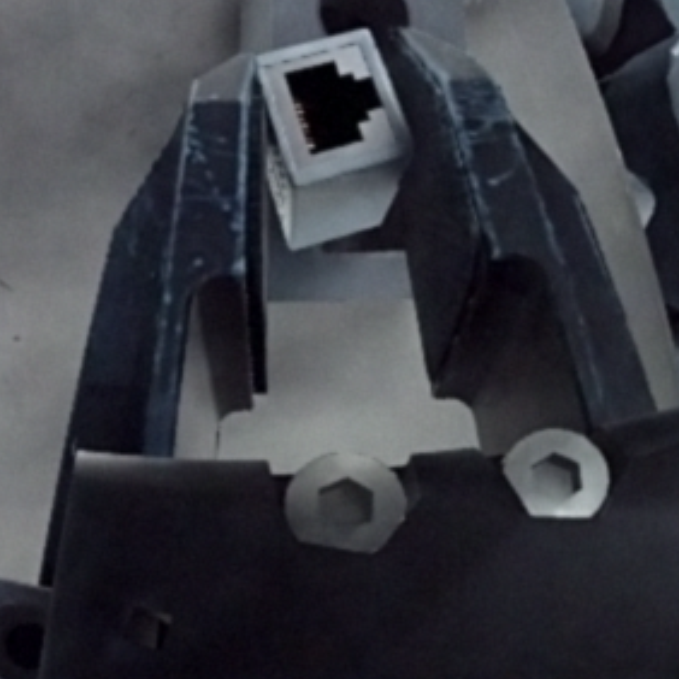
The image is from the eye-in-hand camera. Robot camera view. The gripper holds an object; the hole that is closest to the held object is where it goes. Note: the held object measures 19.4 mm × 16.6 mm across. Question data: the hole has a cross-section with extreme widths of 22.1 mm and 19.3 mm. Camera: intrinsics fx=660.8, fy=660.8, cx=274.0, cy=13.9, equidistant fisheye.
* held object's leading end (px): x=319, y=187
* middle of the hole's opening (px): x=370, y=194
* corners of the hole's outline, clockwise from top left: x=320, y=135, x=415, y=138, x=418, y=250, x=321, y=253
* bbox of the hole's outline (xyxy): [320, 135, 418, 253]
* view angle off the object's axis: 19 deg
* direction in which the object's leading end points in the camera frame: [0.01, 0.55, 0.84]
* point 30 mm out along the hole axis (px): x=441, y=175
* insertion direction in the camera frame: [-0.21, 0.34, 0.92]
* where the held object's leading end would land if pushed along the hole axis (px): x=311, y=190
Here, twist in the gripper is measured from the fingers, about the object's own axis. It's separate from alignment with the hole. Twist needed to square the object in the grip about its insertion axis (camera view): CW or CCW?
CW
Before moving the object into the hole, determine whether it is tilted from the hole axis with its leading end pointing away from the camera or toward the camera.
away
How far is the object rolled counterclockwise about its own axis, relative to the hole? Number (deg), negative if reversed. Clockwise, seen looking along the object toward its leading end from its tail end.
15
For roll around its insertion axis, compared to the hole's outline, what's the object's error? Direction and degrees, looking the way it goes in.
Counterclockwise 15°
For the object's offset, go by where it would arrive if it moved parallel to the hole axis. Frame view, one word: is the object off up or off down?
up
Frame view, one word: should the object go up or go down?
down
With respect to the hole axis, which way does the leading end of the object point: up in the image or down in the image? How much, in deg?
down, 16 deg
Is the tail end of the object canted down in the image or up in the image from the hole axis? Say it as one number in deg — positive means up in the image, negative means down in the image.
16
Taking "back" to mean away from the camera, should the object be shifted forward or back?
back
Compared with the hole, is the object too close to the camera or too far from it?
Too close
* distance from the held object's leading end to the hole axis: 12 mm
